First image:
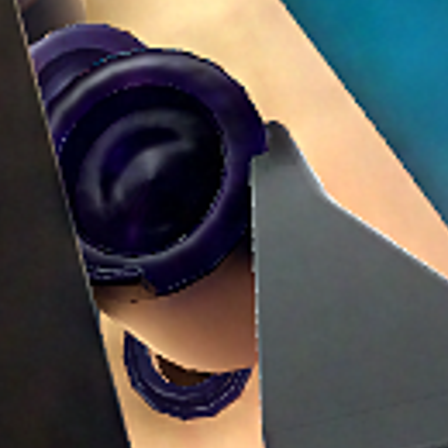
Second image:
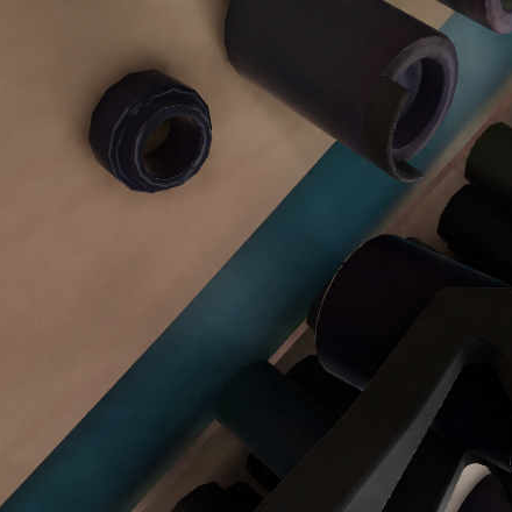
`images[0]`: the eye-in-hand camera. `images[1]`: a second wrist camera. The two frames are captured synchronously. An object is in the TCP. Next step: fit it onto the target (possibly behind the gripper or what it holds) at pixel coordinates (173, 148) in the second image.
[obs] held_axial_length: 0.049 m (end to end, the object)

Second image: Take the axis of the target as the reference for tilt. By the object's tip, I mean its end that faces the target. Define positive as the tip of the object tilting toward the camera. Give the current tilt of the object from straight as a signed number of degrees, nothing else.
-3.5
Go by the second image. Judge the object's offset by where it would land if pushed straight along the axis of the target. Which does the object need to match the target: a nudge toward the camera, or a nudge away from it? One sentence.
It needs a nudge toward the camera.
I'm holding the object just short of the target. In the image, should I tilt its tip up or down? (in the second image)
Up
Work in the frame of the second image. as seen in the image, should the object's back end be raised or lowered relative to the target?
it should be lowered.
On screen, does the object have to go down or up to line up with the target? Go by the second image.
Up
